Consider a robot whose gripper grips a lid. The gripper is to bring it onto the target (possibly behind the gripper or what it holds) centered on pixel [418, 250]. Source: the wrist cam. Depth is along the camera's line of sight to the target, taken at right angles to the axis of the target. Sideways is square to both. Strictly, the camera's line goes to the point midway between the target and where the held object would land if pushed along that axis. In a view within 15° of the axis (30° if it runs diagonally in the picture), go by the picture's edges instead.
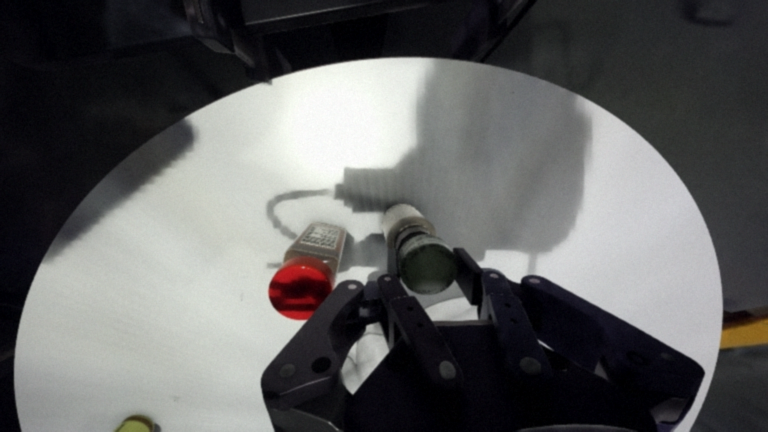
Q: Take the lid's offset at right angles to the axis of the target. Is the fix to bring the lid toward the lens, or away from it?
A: Away from the lens, 2.2 mm.

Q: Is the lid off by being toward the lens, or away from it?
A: Toward the lens, 2.2 mm.

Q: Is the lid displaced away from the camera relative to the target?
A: No

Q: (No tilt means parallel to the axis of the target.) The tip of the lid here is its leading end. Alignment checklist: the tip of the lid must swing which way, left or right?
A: left

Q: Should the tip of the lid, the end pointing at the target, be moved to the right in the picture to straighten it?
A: No
